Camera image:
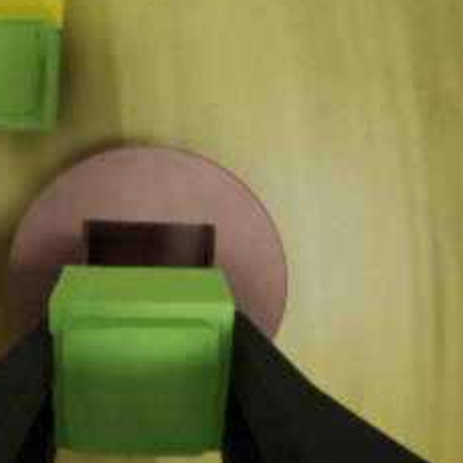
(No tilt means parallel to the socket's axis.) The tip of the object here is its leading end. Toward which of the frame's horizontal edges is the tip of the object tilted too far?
Toward the top edge
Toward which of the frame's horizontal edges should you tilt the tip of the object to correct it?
Toward the bottom edge
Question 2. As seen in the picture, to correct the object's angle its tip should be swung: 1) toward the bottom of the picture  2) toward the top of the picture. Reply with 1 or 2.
1
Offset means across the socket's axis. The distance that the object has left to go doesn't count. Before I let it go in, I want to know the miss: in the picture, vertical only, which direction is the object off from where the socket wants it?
Down
